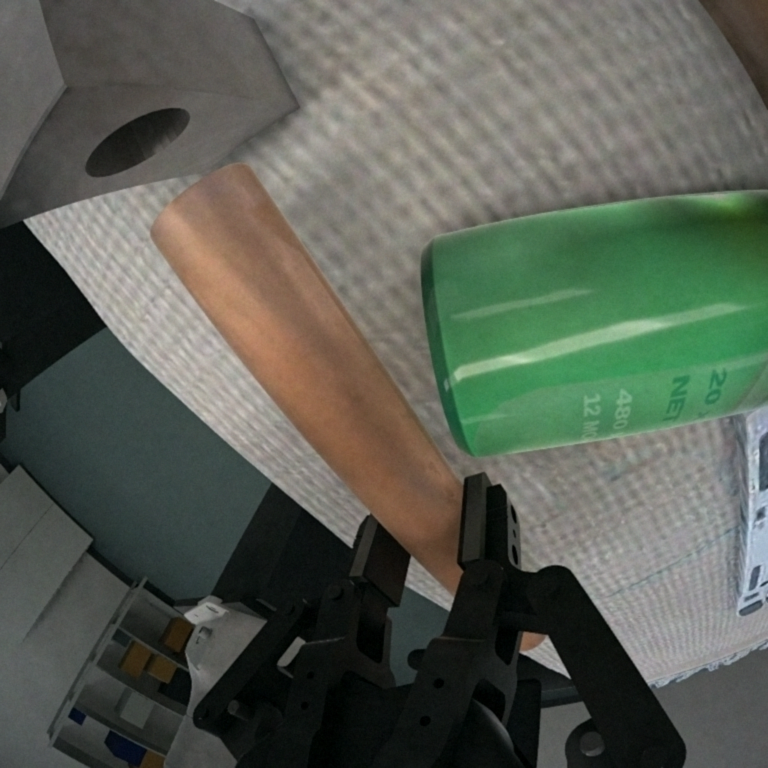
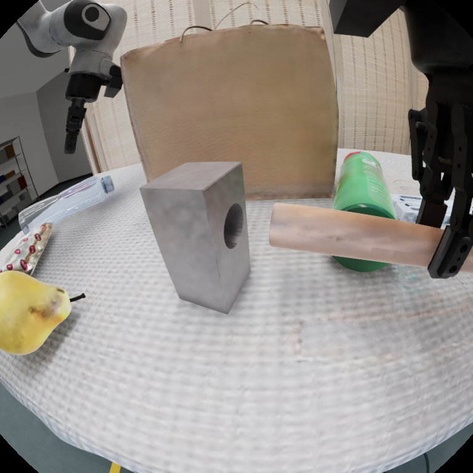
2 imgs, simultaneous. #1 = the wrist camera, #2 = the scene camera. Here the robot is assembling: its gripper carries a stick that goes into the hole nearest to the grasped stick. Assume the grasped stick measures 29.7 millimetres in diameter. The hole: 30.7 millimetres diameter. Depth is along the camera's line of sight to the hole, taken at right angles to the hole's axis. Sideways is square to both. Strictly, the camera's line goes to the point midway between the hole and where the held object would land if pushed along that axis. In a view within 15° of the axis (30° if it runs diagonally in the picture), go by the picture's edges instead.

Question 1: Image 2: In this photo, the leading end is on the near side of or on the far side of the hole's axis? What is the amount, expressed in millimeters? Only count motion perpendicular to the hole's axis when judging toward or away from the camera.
8.0 mm to the far side
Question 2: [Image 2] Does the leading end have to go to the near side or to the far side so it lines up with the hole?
near side
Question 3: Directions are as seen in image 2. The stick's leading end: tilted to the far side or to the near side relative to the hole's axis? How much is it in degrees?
7 degrees to the near side
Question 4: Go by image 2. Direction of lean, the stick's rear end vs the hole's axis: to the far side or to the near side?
far side
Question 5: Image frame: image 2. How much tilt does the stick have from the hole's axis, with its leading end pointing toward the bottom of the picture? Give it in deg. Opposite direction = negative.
+1
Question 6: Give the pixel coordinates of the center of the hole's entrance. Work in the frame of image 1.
x=137, y=143
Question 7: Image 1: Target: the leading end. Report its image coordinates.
x=196, y=197
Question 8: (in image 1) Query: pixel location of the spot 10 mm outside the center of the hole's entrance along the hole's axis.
x=151, y=174
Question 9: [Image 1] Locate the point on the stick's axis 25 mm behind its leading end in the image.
x=252, y=277
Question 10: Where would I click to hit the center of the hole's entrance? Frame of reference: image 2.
x=234, y=226
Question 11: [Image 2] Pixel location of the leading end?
x=272, y=224
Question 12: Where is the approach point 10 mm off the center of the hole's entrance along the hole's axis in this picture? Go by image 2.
x=248, y=228
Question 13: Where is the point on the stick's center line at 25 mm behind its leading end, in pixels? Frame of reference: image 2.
x=309, y=229
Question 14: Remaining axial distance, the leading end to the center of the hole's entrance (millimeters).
23.1 mm
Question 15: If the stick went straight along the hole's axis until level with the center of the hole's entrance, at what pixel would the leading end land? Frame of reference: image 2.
x=239, y=220
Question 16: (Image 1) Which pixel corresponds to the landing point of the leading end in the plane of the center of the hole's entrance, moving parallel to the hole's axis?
x=160, y=122
